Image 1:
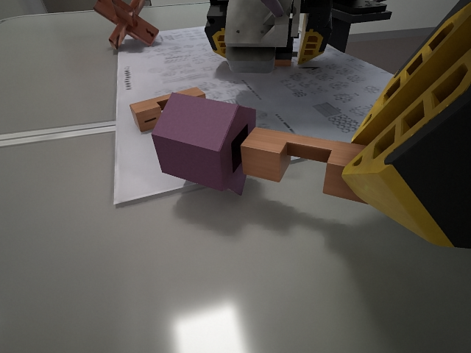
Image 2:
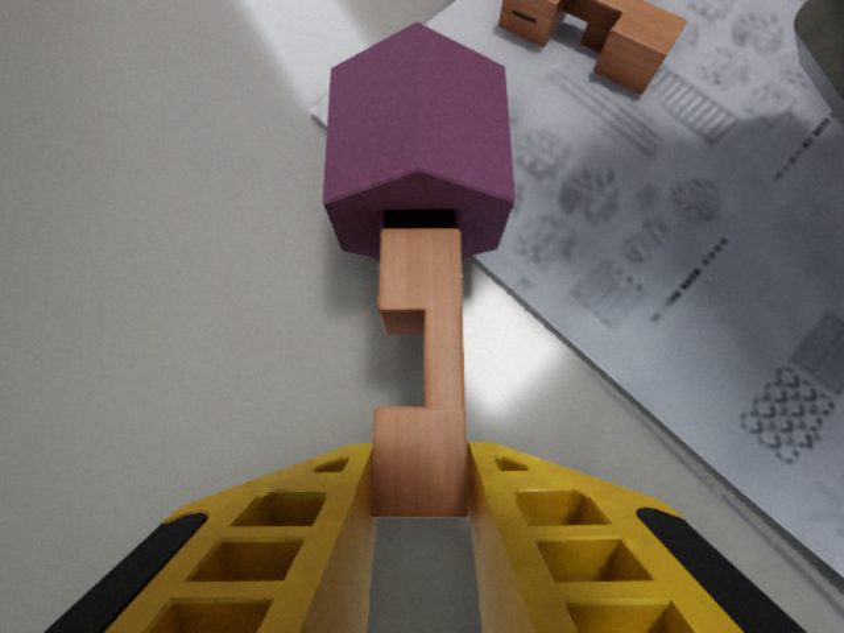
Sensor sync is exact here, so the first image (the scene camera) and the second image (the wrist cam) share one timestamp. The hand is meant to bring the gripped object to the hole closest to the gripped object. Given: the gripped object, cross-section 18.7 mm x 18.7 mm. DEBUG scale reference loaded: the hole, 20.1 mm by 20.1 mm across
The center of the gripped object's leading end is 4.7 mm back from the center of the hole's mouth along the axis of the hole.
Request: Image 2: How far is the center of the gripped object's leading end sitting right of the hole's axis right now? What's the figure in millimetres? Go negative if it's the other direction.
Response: 0.4
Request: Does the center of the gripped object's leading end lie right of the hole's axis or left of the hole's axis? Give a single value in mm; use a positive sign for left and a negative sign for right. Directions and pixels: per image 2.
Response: -0.4
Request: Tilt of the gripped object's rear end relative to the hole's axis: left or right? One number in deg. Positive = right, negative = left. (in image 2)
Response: -1
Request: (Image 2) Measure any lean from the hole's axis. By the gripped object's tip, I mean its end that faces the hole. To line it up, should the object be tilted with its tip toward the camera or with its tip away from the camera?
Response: Tilt it 3° with its tip toward the camera.
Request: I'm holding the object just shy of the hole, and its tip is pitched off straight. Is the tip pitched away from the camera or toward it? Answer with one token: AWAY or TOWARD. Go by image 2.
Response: AWAY
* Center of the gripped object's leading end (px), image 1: (248, 150)
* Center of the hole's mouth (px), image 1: (240, 148)
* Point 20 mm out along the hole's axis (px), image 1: (275, 157)
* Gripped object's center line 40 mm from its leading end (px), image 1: (325, 166)
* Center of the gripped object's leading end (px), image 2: (421, 246)
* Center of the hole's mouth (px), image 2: (419, 229)
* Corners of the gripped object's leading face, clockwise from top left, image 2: (380, 227), (460, 226), (456, 263), (387, 263)
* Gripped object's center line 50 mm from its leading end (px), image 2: (420, 454)
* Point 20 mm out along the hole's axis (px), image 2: (420, 304)
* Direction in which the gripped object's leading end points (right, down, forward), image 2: [0.00, -0.94, 0.35]
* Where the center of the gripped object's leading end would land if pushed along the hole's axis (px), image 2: (421, 229)
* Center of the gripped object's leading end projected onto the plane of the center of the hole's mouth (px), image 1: (240, 148)
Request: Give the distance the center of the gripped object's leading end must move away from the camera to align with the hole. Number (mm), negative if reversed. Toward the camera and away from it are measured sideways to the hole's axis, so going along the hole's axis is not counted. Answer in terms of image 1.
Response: -0.5
